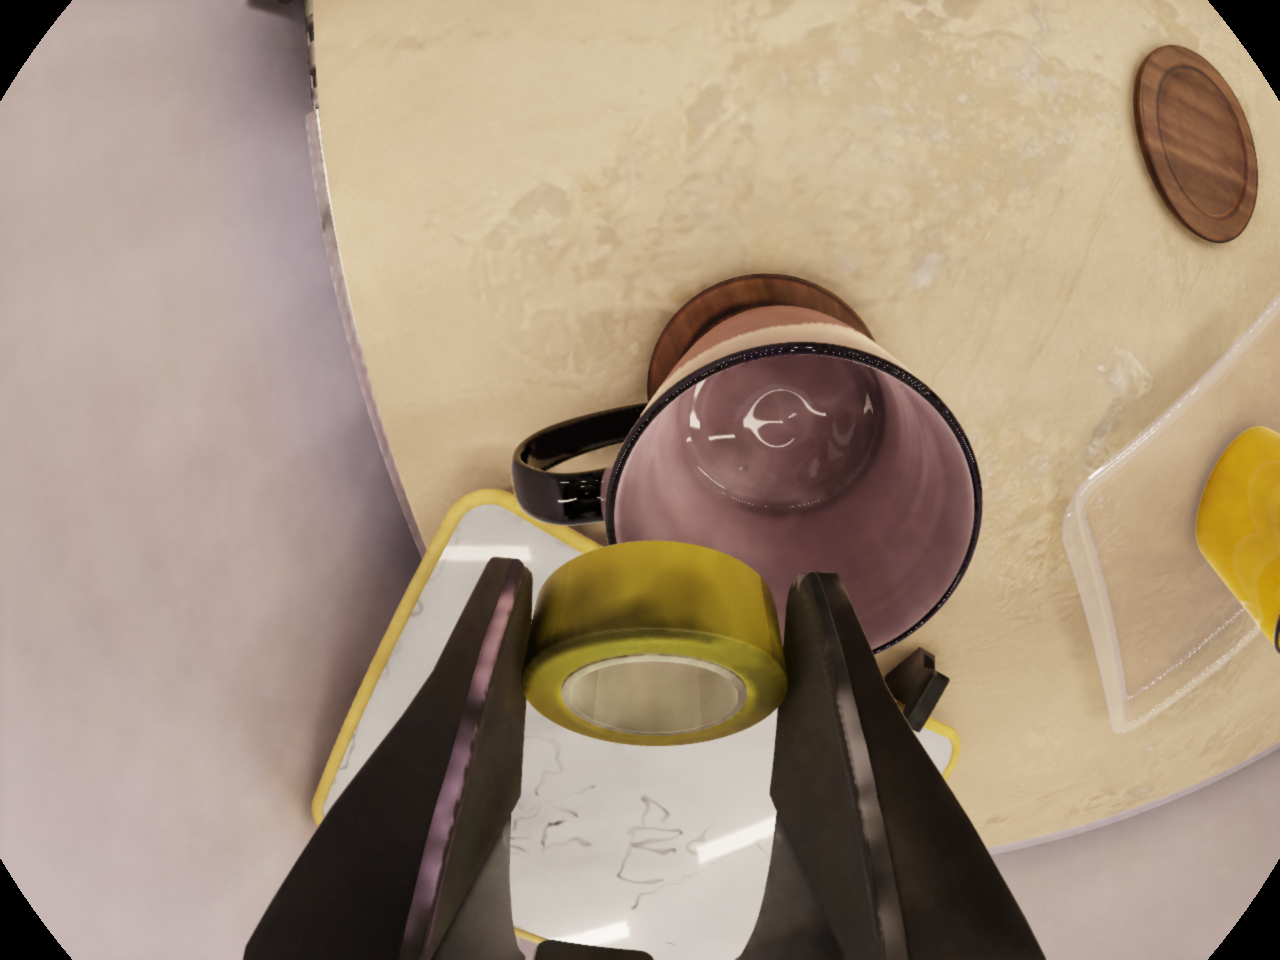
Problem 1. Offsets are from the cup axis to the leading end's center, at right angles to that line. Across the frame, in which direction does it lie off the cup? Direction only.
left
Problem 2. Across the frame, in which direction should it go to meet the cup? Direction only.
right
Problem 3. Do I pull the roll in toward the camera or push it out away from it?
Pull it in toward the camera, 5.0 mm.
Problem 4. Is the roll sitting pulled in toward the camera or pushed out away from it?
Pushed out away from the camera, 5.0 mm.
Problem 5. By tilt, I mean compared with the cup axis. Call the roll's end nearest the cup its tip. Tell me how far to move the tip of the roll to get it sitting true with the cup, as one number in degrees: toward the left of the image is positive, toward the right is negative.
-9°
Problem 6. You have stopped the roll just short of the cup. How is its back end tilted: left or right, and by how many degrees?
Right, 9°
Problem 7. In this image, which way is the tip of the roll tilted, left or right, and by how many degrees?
Left, 9 degrees
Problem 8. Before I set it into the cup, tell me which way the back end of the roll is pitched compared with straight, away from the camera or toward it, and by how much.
Away from the camera by 13°
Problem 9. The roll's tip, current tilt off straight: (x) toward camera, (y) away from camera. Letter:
x
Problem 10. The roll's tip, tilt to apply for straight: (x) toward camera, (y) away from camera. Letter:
y
